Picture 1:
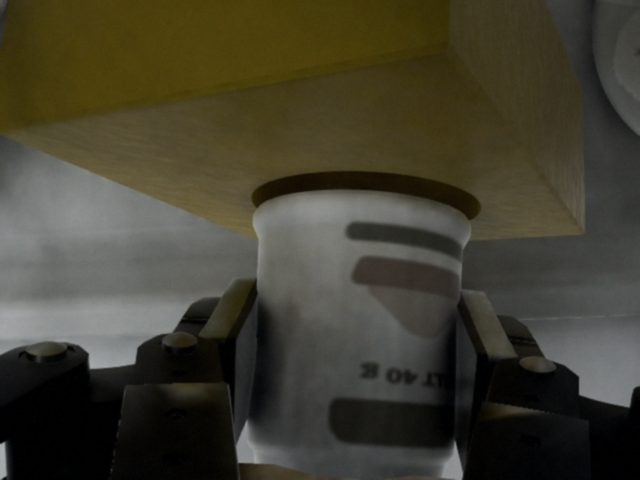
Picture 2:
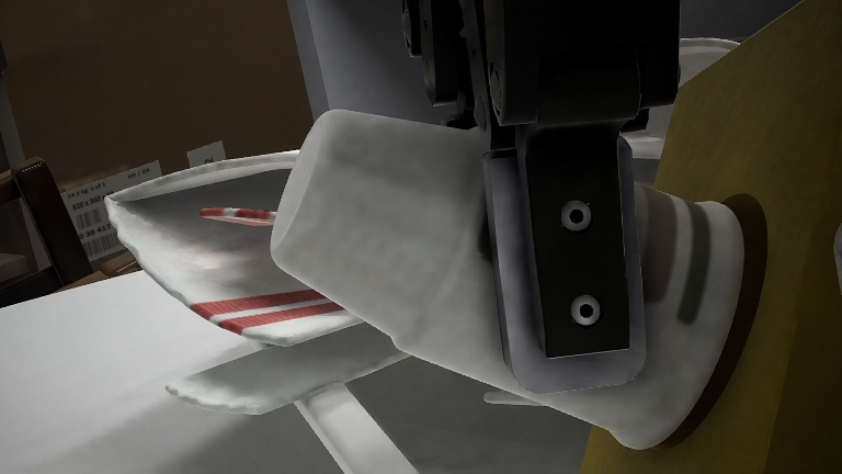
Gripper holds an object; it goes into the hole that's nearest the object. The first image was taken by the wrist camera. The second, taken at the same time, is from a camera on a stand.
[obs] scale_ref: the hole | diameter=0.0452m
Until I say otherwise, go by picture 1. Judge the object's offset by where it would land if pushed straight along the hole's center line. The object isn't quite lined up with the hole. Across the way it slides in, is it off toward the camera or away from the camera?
away
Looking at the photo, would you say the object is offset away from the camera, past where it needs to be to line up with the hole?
Yes
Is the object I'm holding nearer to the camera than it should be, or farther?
It's farther than it should be.
